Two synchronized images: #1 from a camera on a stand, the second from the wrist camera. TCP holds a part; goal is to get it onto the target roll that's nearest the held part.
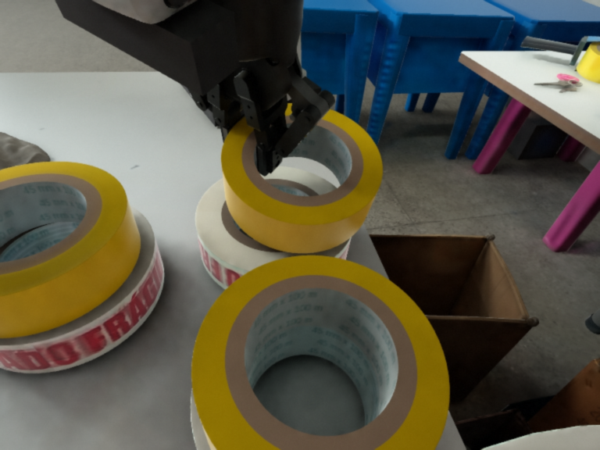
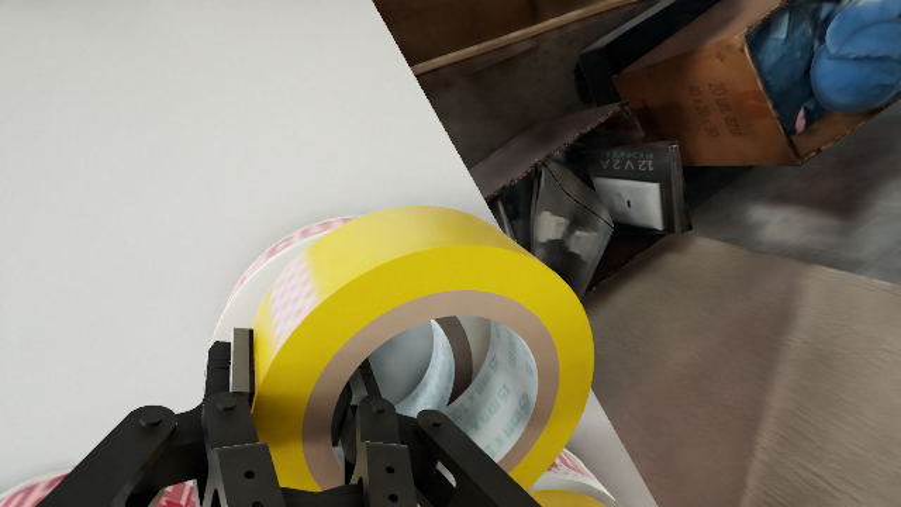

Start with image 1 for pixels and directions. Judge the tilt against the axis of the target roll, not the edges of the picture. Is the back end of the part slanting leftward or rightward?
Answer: It slants rightward.
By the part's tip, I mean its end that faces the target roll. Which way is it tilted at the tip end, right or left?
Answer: left
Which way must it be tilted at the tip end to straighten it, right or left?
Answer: right
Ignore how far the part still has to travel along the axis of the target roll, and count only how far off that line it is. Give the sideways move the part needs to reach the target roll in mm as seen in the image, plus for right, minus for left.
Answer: -18.6 mm
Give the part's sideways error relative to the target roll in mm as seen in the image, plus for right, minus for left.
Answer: +18.6 mm
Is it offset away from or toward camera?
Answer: Away
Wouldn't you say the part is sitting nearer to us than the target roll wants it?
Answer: No
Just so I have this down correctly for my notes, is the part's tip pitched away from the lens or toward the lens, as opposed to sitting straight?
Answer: Away
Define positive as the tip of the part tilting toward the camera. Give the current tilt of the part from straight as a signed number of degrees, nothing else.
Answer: -13
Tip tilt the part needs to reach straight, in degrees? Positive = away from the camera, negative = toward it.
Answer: -13°
